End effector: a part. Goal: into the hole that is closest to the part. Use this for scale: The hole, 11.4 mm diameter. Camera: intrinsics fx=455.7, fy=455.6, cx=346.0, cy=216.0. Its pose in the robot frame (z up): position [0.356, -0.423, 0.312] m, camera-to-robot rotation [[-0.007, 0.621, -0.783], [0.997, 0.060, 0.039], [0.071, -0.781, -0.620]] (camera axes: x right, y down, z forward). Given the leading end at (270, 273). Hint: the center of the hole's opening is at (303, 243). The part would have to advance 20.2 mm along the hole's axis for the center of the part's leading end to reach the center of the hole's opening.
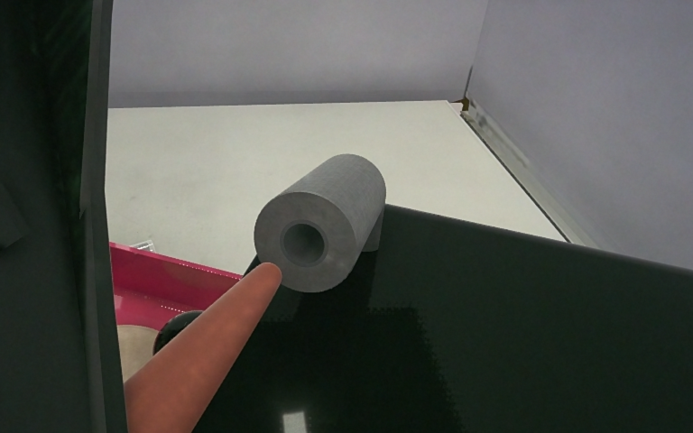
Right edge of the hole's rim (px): (324, 245)
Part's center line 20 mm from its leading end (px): (232, 317)
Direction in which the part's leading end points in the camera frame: [0.20, -0.30, 0.93]
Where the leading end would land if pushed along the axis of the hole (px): (298, 242)
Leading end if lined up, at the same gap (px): (277, 275)
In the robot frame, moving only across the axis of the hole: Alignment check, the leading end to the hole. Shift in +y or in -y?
+y
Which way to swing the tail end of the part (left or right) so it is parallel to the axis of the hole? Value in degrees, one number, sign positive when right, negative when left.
-1
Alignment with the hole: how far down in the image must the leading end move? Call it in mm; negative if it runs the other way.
0.4
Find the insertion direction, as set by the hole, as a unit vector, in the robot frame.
[-0.92, 0.23, -0.33]
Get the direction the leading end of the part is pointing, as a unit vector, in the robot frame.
[-0.92, 0.21, -0.33]
